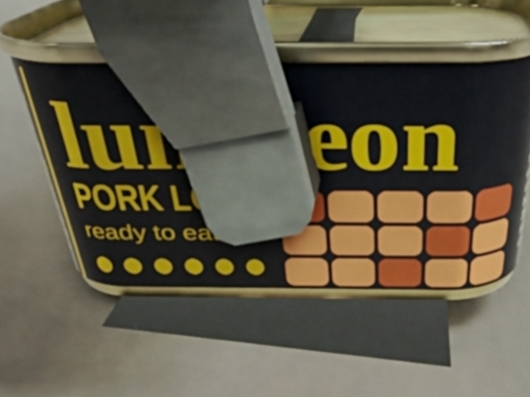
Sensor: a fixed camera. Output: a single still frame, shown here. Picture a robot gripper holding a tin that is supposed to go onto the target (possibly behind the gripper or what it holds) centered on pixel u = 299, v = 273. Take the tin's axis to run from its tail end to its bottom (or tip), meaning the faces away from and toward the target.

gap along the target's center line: 7.0 mm
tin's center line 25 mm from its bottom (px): [295, 141]
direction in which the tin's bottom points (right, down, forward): [0.01, 0.82, 0.57]
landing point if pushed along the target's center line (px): [302, 273]
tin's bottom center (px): [304, 247]

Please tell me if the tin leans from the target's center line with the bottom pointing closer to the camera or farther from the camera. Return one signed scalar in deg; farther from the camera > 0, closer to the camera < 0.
-1

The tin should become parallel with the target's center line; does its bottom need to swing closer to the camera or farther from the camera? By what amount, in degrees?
1 deg farther

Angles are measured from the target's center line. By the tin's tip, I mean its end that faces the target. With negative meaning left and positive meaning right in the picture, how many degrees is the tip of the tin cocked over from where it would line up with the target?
8°

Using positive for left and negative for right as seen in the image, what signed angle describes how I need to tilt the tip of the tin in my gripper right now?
8°

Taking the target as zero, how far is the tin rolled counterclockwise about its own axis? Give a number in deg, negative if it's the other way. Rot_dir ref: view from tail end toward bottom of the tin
0
